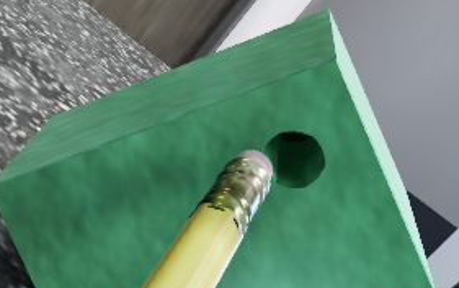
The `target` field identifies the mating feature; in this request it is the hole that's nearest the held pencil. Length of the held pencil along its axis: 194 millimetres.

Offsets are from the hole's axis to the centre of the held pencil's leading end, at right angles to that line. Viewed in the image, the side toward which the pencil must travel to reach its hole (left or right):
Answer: Right
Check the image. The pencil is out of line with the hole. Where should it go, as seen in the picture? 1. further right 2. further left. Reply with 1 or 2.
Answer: 1
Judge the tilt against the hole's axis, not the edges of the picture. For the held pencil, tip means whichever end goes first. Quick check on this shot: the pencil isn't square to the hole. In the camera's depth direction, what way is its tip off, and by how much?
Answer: Toward the camera, 6°
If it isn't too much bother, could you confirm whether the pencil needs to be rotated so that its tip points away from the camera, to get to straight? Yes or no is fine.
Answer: Yes
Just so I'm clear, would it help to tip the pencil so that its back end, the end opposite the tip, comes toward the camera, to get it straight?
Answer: Yes
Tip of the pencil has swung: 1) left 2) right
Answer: 2
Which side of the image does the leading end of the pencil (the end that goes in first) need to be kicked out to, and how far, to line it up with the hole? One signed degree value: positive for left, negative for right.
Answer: 11°
